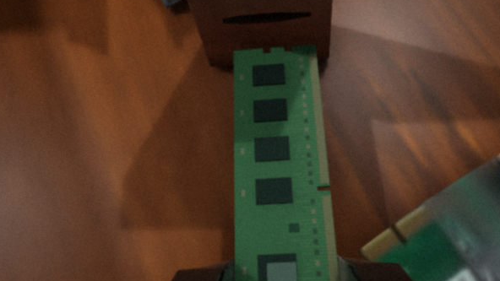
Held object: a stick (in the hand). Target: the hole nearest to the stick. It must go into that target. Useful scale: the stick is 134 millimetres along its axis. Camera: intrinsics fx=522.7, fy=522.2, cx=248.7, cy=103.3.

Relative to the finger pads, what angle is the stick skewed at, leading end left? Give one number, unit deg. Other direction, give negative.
-1
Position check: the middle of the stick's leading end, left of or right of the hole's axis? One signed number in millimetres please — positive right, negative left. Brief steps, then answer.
Leading end at [274, 48], hole at [266, 17]
Gap along the axis ≈ 12.1 mm
Pushed straight in, it lands at [273, 20]
Its miss has a component of 6.6 px right
Scale that way ≈ 2.67 px/mm
Offset = 6.6 / 2.67 = 2.5 mm
Answer: 2.5
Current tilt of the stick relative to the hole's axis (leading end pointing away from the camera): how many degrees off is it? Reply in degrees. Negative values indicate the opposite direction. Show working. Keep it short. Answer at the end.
If it were straight, the stick would be seen about 58° from end-on
It's seen about 55° from end-on
Its rear end leans 58 - 55 = 3° towards the camera, so its leading end points away from the camera
Answer: 3
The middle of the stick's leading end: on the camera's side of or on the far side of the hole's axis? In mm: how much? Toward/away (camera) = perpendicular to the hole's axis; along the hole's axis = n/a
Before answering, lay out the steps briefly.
Leading end at [274, 48], hole at [266, 17]
Gap along the axis ≈ 12.1 mm
Pushed straight in, it lands at [273, 20]
Its miss has a component of 3.3 px away from the camera
Scale that way ≈ 1.57 px/mm
Offset = 3.3 / 1.57 = 2.1 mm
Answer: 2.1 mm to the far side
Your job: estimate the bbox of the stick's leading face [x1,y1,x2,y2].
[233, 44, 315, 51]
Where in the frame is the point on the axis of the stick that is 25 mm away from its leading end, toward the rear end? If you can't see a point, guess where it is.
[276, 107]
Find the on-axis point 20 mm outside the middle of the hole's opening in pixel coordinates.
[268, 64]
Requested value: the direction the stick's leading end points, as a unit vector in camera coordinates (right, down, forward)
[-0.01, -0.87, 0.49]
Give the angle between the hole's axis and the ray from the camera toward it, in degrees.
54
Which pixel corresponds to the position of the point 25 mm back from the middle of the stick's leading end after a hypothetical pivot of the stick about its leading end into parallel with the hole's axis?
[277, 109]
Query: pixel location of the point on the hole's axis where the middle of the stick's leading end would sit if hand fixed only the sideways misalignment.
[267, 45]
